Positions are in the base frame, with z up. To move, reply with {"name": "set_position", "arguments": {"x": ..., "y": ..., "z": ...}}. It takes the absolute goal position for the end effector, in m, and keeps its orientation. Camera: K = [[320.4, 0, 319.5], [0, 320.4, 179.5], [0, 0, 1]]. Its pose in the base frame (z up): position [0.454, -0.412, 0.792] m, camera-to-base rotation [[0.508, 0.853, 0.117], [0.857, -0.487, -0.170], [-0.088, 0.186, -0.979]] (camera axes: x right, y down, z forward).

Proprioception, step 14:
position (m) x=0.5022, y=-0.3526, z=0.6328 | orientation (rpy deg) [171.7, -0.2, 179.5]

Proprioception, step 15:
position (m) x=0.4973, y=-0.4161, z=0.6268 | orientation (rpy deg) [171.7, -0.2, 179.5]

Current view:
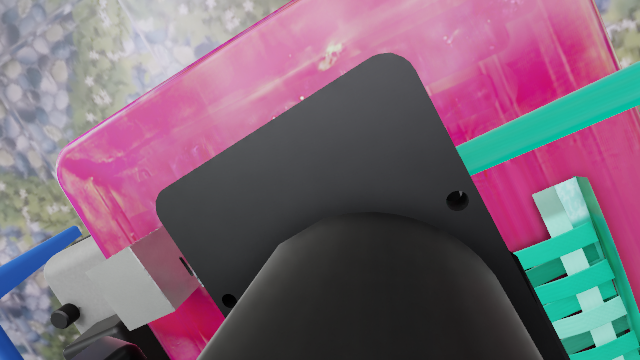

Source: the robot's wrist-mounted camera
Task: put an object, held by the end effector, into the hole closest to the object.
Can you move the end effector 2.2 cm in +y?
{"name": "set_position", "arguments": {"x": 0.4973, "y": -0.3941, "z": 0.6268}}
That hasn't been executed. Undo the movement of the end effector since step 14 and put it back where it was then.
{"name": "set_position", "arguments": {"x": 0.5022, "y": -0.3526, "z": 0.6328}}
